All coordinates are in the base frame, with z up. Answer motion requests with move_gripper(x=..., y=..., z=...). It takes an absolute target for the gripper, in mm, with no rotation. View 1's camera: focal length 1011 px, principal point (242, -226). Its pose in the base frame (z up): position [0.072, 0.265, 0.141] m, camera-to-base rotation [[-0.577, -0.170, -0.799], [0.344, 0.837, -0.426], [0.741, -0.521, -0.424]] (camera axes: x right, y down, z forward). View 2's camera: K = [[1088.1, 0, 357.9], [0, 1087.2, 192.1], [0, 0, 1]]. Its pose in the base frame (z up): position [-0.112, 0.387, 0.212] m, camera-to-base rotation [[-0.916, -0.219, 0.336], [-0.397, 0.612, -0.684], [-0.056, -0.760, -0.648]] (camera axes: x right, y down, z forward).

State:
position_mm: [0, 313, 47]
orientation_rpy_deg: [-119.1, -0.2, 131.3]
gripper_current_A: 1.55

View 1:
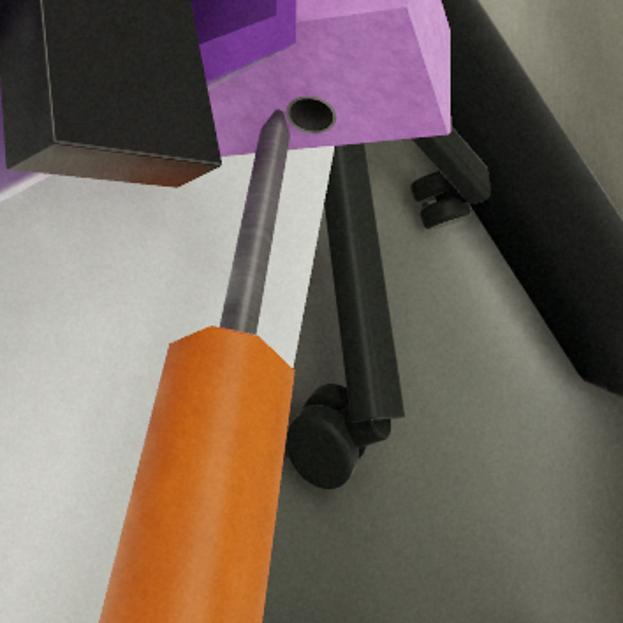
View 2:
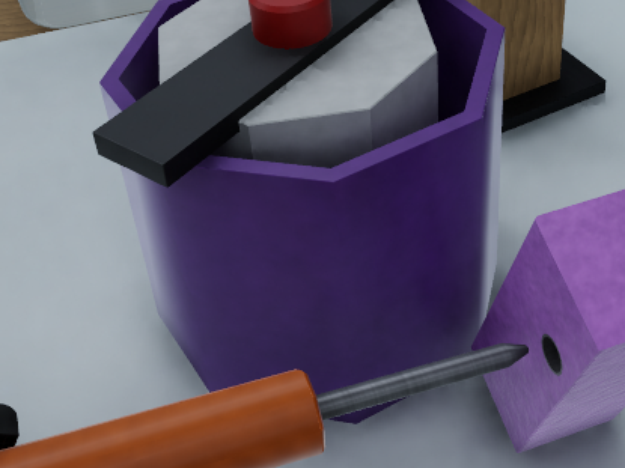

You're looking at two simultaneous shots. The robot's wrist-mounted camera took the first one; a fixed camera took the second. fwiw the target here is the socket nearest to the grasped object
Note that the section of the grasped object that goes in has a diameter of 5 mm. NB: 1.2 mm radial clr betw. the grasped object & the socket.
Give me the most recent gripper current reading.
1.55 A
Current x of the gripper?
0 mm
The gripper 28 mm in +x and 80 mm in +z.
move_gripper(x=28, y=313, z=127)
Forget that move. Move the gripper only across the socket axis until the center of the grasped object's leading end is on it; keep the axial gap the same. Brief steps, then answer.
Now at [0, 313, 47]
Move by [-4, 4, 2]
x: 0 - 4 = -4
y: 313 + 4 = 317
z: 47 + 2 = 49
So: move_gripper(x=-4, y=317, z=49)
